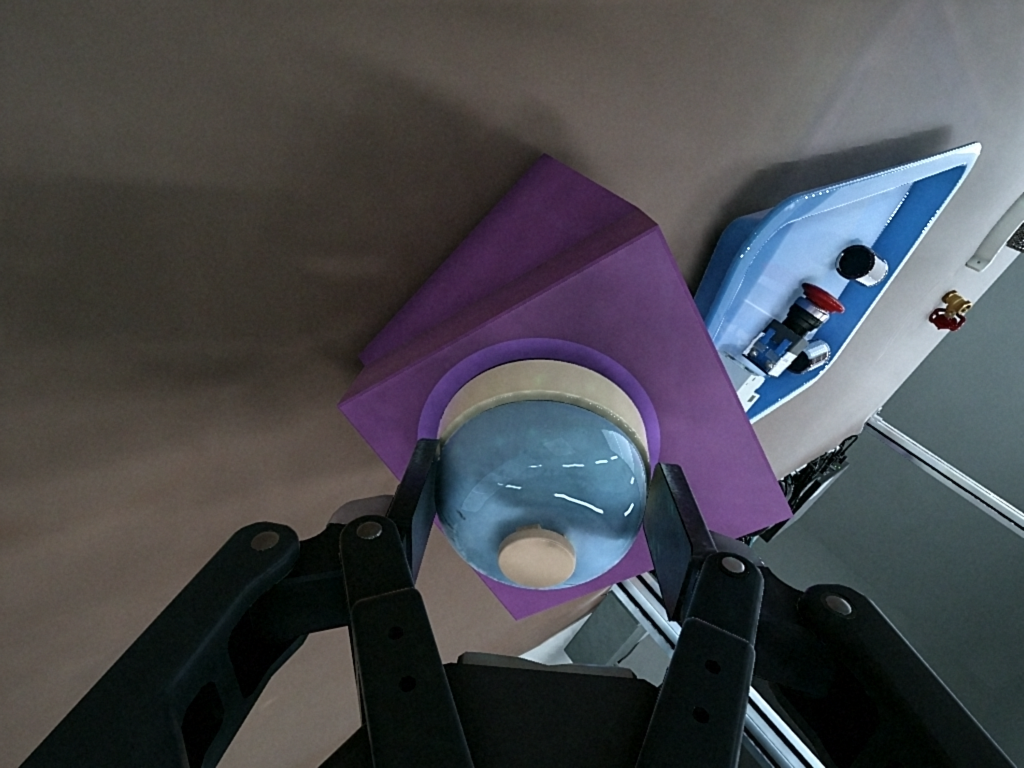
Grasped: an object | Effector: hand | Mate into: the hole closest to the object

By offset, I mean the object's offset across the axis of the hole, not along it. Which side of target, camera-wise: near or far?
Near.
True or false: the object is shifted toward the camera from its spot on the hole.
True
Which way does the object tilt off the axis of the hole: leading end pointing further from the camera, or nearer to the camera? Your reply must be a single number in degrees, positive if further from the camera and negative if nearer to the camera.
-7
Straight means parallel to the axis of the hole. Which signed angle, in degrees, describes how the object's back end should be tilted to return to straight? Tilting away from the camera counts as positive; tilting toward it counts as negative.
-7°
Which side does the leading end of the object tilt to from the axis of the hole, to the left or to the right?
Right
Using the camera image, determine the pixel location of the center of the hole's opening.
(537, 450)
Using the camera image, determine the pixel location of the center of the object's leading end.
(540, 447)
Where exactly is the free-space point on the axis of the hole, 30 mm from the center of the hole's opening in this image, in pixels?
(537, 510)
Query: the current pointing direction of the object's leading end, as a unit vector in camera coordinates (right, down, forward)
[0.07, -0.55, 0.83]
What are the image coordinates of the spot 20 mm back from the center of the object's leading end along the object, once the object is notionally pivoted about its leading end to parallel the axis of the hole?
(541, 486)
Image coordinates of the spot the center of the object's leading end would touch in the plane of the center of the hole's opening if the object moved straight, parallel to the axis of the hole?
(540, 439)
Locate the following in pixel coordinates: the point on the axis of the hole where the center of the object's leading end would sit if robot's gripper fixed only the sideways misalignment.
(537, 459)
